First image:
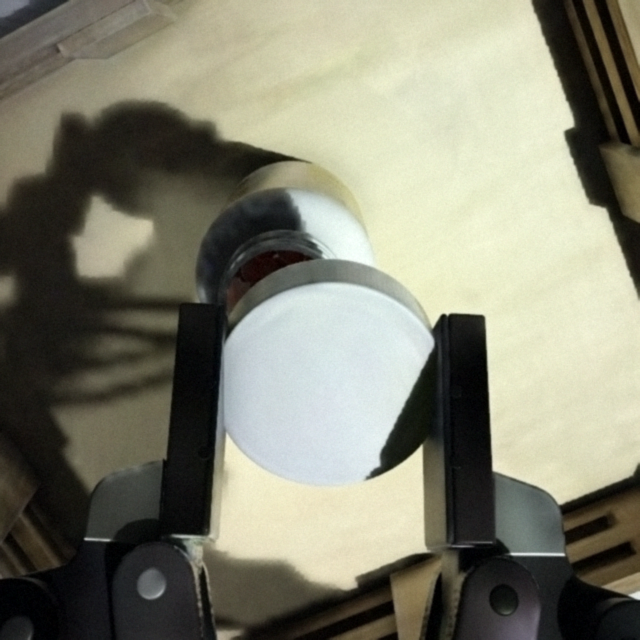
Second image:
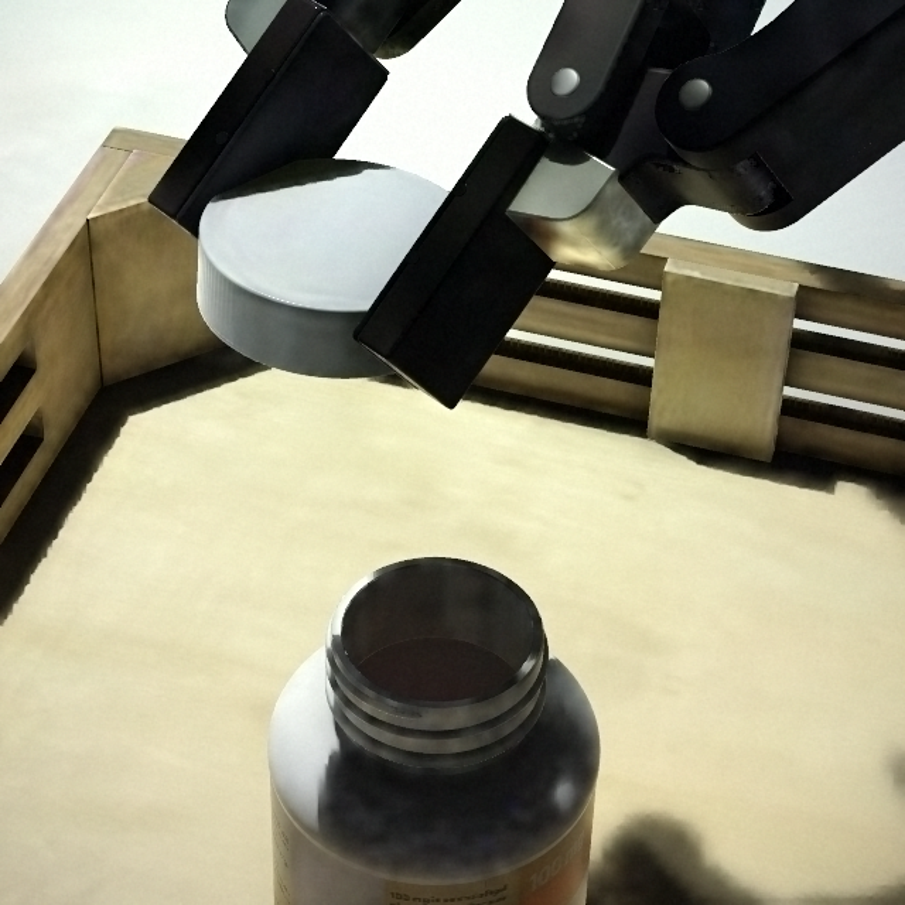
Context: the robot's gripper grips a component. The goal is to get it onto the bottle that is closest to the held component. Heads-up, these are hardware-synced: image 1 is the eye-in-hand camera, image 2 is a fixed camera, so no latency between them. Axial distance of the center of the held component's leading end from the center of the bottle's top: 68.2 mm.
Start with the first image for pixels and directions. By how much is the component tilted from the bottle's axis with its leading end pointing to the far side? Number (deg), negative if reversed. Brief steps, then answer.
If it were straight, the component would be seen about 22° from end-on
It's seen about 27° from end-on
Its back end leans 27 - 22 = 5° to the far side, so its leading end points to the near side
=> -5
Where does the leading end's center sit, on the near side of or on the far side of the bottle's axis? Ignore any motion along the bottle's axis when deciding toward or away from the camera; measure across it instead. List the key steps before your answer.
The first image: leading end at [328, 361], bottle at [282, 304]
The second image: leading end at [336, 297], bottle at [437, 630]
Let g be the gap along the axis, d the offset away from the first image's camera, and s the offset to the right in the first image
s ≈ 10.7 mm
In the first image it looks 9.1 mm out along the axis: 0.31 g + 0.95 d - 0.08 s = 9.1
In the second image it looks 47.2 mm out along the axis: 0.7 g + 0.5 d + 0.51 s = 47.2
Solving: g = 68.0 mm, d = -11.7 mm
=> Near side
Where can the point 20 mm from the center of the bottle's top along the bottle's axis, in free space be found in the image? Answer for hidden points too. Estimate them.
[279, 329]
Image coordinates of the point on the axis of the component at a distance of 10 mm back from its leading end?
[329, 387]
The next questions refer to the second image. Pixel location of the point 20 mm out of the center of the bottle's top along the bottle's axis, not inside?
[440, 540]
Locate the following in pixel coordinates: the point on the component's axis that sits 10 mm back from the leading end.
[339, 239]
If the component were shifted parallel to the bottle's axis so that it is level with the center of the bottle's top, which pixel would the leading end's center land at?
[339, 630]
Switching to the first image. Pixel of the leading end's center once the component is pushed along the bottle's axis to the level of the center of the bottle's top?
[324, 266]
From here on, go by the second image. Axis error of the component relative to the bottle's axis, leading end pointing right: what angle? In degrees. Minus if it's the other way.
-3
